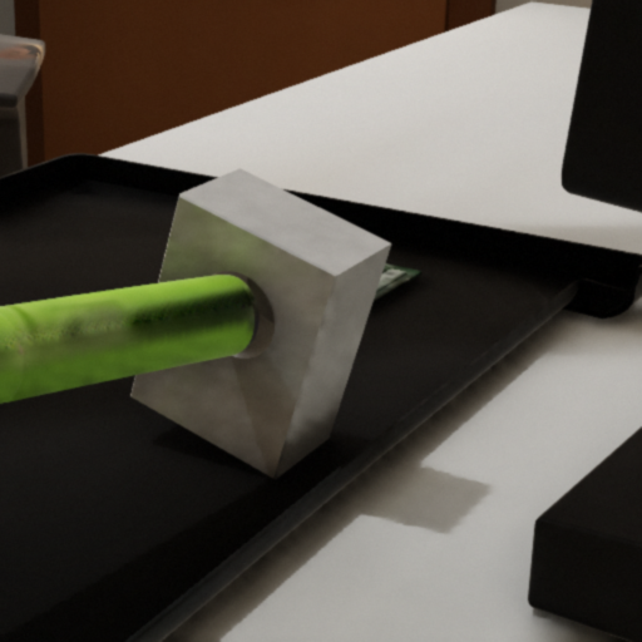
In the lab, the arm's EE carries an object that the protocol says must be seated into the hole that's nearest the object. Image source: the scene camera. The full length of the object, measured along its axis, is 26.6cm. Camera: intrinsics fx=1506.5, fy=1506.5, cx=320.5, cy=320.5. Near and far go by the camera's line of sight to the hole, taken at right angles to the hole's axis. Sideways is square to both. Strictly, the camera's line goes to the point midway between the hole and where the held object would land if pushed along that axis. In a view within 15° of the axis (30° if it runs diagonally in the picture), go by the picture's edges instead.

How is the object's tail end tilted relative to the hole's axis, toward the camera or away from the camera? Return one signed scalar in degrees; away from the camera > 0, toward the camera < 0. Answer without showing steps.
+3.8
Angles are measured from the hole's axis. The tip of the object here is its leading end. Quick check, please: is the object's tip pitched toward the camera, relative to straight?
Yes
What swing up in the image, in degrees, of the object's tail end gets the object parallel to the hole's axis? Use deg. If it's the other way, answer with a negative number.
-13.1
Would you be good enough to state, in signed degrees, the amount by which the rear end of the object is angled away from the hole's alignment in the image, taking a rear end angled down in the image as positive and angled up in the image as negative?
-13.1°
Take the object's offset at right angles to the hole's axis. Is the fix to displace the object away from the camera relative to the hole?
Yes
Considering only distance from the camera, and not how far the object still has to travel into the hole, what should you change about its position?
Move it farther from the camera
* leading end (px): (232, 313)
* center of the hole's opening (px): (235, 314)
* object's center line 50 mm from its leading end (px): (70, 342)
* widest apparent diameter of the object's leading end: 78 px
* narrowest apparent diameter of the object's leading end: 57 px
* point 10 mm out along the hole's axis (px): (212, 328)
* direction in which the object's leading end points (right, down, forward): [0.63, -0.12, 0.77]
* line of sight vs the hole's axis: 37.6°
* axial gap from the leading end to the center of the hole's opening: 0.25 cm
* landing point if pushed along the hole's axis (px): (238, 310)
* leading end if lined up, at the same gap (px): (229, 318)
